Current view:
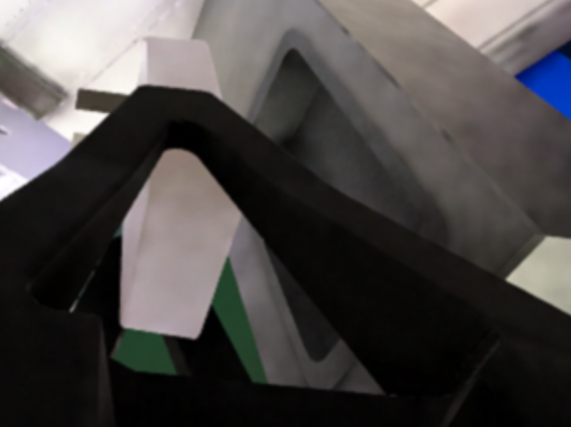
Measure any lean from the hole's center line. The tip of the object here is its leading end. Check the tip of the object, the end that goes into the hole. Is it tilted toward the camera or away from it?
Toward the camera
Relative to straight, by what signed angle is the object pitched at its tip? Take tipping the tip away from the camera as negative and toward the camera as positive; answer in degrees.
+9.1°
